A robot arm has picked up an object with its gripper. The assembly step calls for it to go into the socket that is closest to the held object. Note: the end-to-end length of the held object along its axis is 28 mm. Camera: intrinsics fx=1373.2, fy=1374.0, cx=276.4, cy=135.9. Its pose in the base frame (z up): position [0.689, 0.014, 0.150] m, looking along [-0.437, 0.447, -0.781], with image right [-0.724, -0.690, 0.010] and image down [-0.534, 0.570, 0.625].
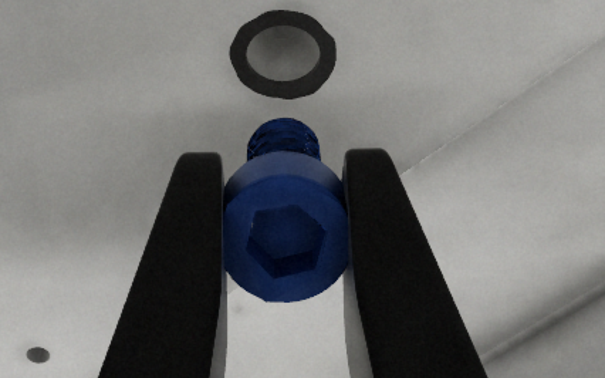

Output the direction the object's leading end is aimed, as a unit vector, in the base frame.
[-0.27, 0.27, -0.93]
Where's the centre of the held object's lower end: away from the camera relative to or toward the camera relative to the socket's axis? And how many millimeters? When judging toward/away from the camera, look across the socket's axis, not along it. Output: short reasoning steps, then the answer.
Leading end at [283, 151], socket at [283, 56]
Gap along the axis ≈ 14.8 mm
Pushed straight in, it lands at [281, 72]
Its miss has a component of 16.9 px away from the camera
Scale that way ≈ 6.8 px/mm
Offset = 16.9 / 6.8 = 2.5 mm
Answer: away, 2.5 mm
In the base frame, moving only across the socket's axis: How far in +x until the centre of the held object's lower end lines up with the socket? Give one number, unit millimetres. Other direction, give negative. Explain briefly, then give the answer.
Move right ≈ 0.2 mm, along [-0.71, -0.70, 0.00]
Move away from the camera ≈ -2.5 mm, along [-0.70, 0.71, 0.00]
x: 0.2 × -0.71 + -2.5 × -0.7 = 1.6 mm
Answer: 1.6
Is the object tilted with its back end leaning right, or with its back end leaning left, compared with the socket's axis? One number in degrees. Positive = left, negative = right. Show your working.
Leading end at [283, 151]
20 mm back along its center line: [284, 211]
If it were straight, that would be at [286, 277]
The difference has a component of 0.0 px right
At about 10.08 px/mm, that's 0.0 / 10.08 = 0.0 mm
Its back end leans asin(0.0 / 20) = 0° that way
Answer: 0
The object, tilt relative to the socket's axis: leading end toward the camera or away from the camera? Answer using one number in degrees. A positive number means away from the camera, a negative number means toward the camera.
22
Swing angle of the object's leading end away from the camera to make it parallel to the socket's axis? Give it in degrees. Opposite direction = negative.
-22
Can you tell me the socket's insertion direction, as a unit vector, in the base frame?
[0.00, 0.00, -1.00]
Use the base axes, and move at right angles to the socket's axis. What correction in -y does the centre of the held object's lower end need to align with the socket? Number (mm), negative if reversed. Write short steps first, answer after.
Move right ≈ 0.2 mm, along [-0.71, -0.70, 0.00]
Move away from the camera ≈ -2.5 mm, along [-0.70, 0.71, 0.00]
y: 0.2 × -0.7 + -2.5 × 0.71 = -1.9 mm
Answer: 1.9
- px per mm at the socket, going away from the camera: 6.9
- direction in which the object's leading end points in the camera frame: [0.00, -0.28, 0.96]
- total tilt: 22 degrees
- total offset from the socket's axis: 2.5 mm
